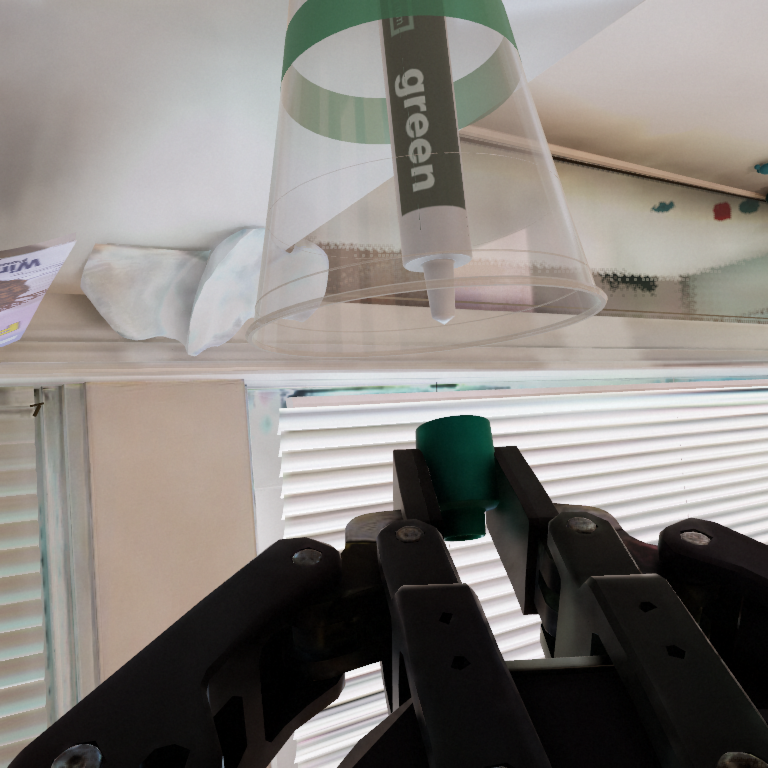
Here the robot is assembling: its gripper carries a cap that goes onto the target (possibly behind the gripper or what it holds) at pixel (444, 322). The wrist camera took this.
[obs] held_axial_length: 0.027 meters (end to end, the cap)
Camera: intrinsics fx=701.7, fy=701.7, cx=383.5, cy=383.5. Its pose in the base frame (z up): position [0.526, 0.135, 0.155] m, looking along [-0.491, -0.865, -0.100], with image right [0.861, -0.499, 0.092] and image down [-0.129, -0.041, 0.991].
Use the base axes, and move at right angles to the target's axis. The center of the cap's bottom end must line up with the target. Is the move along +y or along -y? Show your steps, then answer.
Move right ≈ 0.6 mm, along [0.91, -0.41, 0.00]
Move to the far side ≈ 5.4 mm, along [-0.41, -0.91, 0.00]
y: 0.6 × -0.41 + 5.4 × -0.91 = -5.2 mm
Answer: -y

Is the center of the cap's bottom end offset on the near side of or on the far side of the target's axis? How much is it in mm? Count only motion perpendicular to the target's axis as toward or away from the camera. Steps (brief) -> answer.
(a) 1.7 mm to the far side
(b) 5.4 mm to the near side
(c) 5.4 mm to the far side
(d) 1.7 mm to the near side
Leading end at (452, 425), target at (444, 322)
Gap along the axis ≈ 26.4 mm
Pushed straight on, it lands at (441, 318)
Its miss has a component of 3.9 px to the near side
Scale that way ≈ 0.72 px/mm
Offset = 3.9 / 0.72 = 5.4 mm
Answer: b

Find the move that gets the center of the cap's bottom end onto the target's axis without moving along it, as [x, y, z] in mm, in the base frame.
[-1.7, -5.2, 0.0]

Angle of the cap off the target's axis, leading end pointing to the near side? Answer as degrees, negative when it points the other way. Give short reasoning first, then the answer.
If it were straight, the cap would be seen about 88° from end-on
It's seen about 72° from end-on
Its tail end leans 88 - 72 = 16° to the near side, so its leading end points to the far side
Answer: -16

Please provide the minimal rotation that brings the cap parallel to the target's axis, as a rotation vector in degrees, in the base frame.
[14, -6, 0]

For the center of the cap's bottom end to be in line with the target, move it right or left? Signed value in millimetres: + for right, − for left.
0.6

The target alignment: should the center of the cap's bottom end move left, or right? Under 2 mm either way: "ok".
ok

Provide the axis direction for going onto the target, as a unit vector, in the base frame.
[0.00, 0.00, -1.00]

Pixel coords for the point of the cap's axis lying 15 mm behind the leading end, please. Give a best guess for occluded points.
(457, 485)

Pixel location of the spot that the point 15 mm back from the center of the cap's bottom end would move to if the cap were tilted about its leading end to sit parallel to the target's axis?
(458, 487)

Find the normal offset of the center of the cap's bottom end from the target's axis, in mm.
5.4
